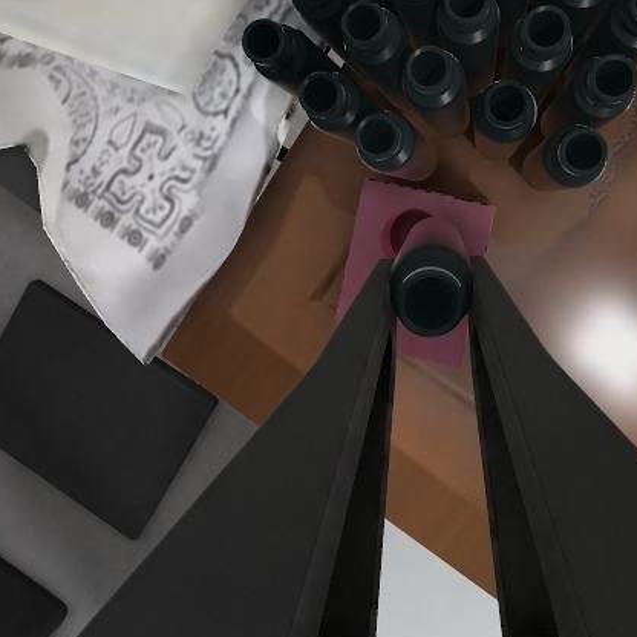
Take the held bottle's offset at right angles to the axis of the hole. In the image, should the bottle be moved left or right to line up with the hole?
Left
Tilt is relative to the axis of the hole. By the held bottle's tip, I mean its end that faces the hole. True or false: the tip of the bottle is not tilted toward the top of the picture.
False
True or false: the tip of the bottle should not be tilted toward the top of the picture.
True
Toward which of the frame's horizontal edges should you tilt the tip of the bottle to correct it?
Toward the bottom edge
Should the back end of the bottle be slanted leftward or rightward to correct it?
It should be slanted leftward.
